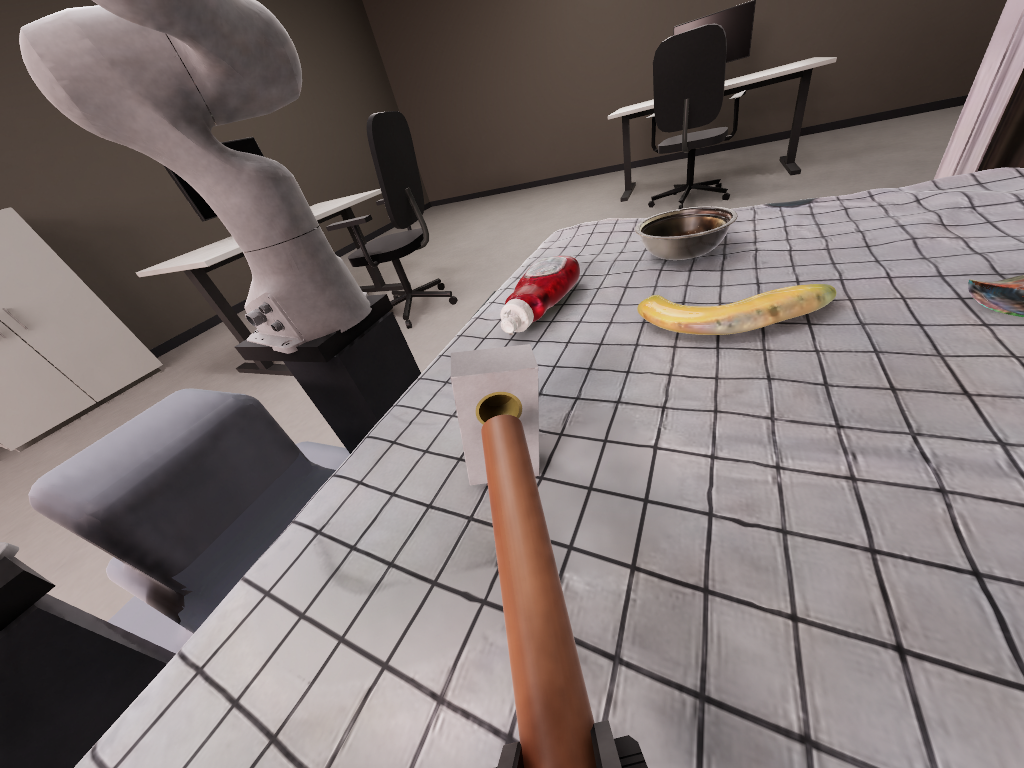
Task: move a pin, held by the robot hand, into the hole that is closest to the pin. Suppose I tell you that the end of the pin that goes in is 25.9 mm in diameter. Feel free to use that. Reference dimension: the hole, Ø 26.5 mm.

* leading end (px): (501, 428)
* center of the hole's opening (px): (499, 410)
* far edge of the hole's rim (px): (501, 425)
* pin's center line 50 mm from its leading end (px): (515, 499)
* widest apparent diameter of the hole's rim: 40 px
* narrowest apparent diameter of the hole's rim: 31 px
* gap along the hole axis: 17 mm
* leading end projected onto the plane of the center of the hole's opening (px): (498, 410)
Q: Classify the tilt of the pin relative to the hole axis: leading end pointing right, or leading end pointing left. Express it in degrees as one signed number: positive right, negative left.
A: -1
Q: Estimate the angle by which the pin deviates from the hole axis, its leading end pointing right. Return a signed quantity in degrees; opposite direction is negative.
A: -1
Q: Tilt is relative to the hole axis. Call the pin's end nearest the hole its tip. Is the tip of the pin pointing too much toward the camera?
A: Yes
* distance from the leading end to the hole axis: 0 mm
